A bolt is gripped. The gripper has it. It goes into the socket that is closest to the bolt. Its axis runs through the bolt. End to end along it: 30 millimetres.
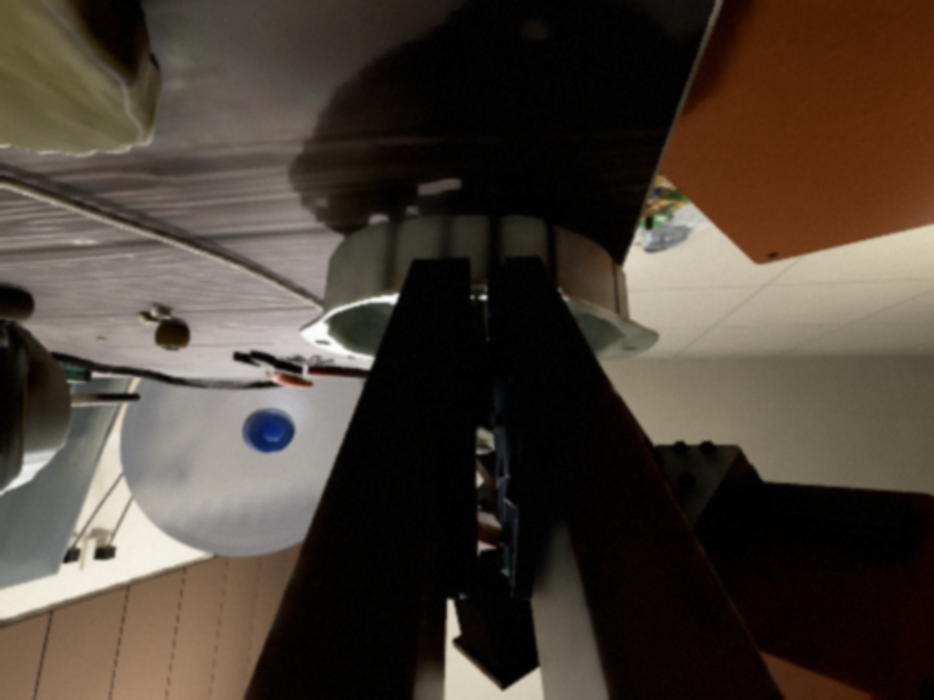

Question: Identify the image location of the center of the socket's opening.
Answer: [476, 292]
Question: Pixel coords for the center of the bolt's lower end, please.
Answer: [475, 302]
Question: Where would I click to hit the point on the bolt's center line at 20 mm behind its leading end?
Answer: [478, 392]
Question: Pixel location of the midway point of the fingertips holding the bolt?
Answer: [477, 325]
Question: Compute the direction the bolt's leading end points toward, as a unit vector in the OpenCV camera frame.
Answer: [-0.02, -0.85, 0.53]
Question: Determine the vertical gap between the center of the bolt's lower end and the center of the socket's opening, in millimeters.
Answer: 1.9
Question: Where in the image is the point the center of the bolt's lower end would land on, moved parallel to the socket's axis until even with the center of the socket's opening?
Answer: [475, 292]
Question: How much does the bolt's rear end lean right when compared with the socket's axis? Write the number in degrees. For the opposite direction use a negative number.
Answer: +3
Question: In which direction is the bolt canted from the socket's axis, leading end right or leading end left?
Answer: left
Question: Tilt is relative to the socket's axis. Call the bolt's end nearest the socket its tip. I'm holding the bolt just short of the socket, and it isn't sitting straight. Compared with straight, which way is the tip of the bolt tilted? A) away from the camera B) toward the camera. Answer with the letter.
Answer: A
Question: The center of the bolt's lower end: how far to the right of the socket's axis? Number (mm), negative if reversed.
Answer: -0.1
